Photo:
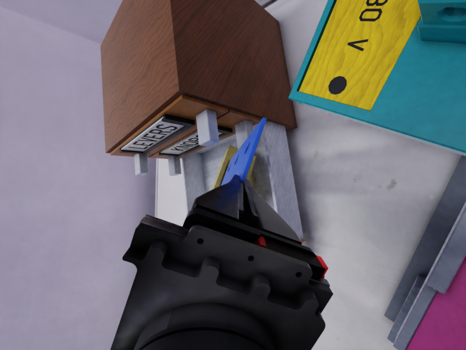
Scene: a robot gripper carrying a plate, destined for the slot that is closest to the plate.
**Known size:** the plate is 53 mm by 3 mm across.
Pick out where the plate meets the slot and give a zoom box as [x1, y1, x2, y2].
[170, 60, 340, 230]
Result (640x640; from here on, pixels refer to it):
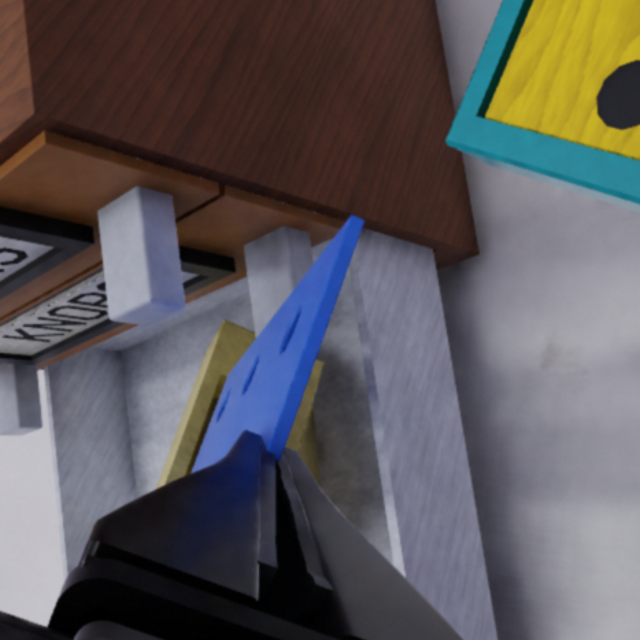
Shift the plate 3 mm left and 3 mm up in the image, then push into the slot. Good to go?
No. That move goes the wrong way. Tilt the plate's back end 5° right and 12° up in the image, pivoting on its leading end. Move the plate 3 mm right and 3 mm up in the image. Then slide it straight in.
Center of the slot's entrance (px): [208, 445]
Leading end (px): [206, 443]
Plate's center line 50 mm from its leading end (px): [232, 417]
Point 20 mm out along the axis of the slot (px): [223, 425]
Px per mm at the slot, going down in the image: 2.6
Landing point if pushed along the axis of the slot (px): [200, 451]
